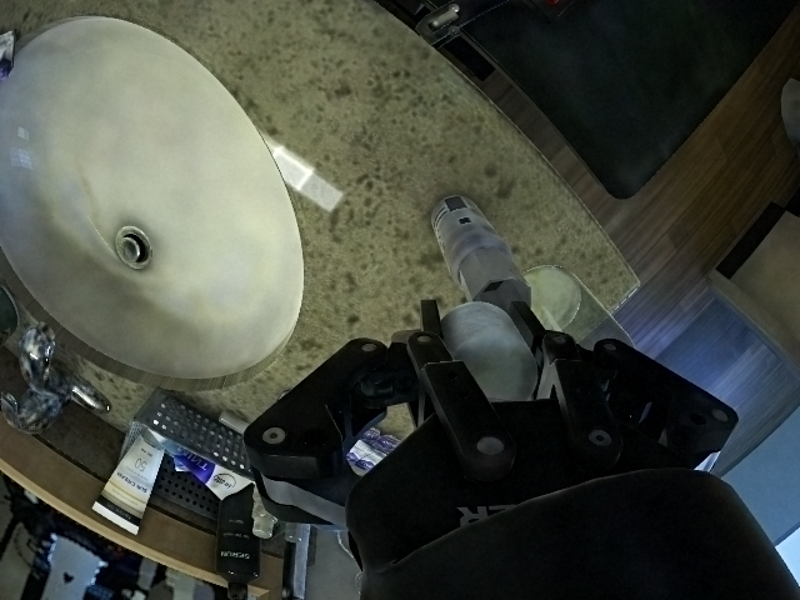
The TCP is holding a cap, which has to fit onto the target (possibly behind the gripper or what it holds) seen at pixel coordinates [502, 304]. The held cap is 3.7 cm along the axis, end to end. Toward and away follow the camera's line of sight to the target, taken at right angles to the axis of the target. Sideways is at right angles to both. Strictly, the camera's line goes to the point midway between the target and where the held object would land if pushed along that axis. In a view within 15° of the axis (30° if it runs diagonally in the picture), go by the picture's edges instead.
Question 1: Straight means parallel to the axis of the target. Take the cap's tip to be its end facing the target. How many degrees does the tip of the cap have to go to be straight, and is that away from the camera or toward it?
13.1°, toward the camera
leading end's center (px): (475, 337)
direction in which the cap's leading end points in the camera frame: [0.03, -0.33, 0.94]
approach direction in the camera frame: [-0.06, -0.53, 0.85]
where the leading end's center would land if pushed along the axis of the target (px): (467, 317)
